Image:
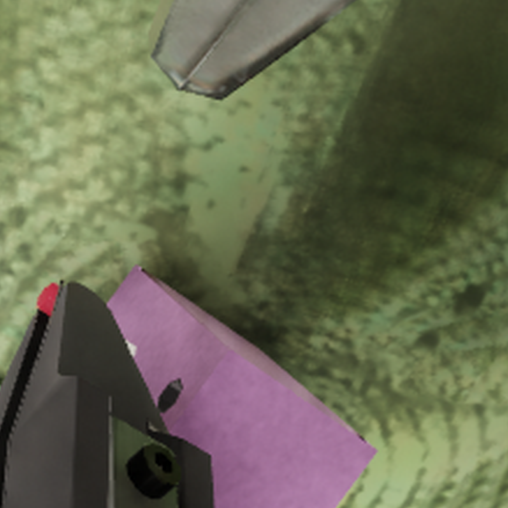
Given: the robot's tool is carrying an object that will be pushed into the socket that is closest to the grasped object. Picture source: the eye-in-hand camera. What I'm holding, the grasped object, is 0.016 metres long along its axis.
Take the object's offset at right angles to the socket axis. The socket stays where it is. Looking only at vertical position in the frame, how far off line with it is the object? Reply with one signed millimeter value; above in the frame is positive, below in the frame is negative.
+2 mm

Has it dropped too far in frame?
No

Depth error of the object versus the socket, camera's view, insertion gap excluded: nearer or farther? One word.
farther

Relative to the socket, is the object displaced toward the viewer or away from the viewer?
Away from the viewer
